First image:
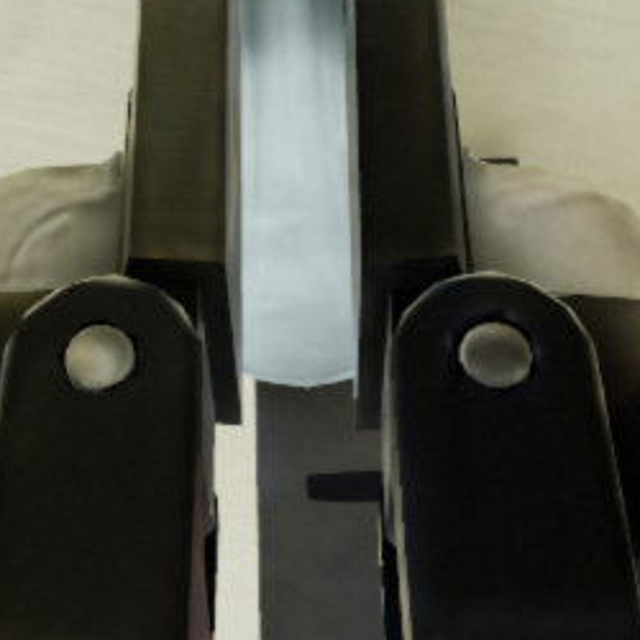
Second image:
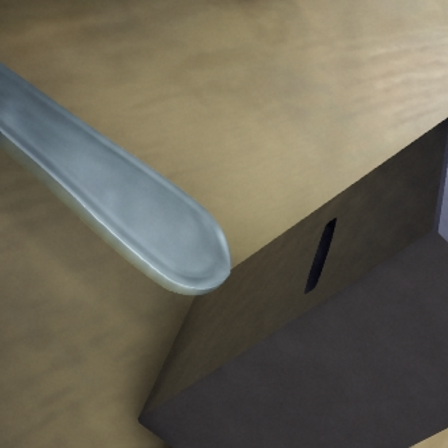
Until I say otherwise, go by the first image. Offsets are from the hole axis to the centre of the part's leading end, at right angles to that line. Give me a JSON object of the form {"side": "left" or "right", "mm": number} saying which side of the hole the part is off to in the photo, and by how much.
{"side": "left", "mm": 10.5}

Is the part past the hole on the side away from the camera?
Yes

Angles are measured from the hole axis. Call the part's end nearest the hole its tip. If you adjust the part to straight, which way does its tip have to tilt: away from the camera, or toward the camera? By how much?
Away from the camera, 4 degrees

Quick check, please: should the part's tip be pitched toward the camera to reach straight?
No

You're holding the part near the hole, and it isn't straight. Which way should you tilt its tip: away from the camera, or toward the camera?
away
